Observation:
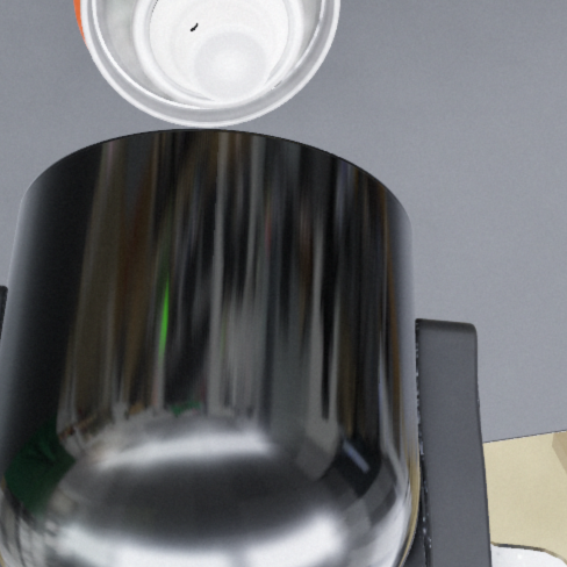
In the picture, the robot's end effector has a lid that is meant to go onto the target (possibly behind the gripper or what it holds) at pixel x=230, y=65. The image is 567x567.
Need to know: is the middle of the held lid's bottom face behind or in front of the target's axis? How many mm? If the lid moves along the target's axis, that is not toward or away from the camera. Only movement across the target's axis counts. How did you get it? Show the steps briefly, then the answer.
Leading end at (217, 241), target at (230, 65)
Gap along the axis ≈ 49.9 mm
Pushed straight on, it lands at (181, 81)
Its miss has a component of 2.5 px away from the viewer
Scale that way ≈ 5.26 px/mm
Offset = 2.5 / 5.26 = 0.5 mm
=> Behind, 0.5 mm
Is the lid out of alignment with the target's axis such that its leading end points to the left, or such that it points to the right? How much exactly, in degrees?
Right, 16 degrees
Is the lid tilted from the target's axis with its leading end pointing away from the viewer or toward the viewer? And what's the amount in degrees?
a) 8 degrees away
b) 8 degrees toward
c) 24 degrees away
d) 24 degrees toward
d
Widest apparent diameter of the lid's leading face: 395 px
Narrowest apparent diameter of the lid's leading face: 195 px
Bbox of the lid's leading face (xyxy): [18, 126, 413, 323]
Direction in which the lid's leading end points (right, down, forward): [0.03, -0.87, 0.48]
